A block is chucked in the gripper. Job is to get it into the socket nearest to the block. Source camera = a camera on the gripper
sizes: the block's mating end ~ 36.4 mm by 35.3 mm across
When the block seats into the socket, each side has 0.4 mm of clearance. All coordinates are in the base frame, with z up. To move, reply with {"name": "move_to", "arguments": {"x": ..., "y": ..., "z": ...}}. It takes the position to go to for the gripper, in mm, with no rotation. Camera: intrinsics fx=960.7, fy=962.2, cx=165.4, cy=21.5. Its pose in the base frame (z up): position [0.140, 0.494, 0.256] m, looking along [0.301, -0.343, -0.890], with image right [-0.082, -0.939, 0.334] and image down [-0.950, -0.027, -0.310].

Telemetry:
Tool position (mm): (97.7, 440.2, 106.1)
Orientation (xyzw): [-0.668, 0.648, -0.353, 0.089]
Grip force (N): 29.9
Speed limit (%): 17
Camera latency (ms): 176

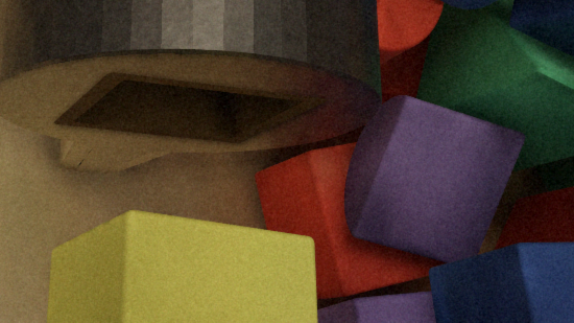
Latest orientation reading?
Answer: [-0.668, 0.648, -0.353, 0.089]
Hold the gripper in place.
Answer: {"name": "move_to", "arguments": {"x": 97.7, "y": 440.2, "z": 106.1}}
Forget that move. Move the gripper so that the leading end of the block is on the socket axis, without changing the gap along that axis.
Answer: {"name": "move_to", "arguments": {"x": 97.1, "y": 434.5, "z": 91.7}}
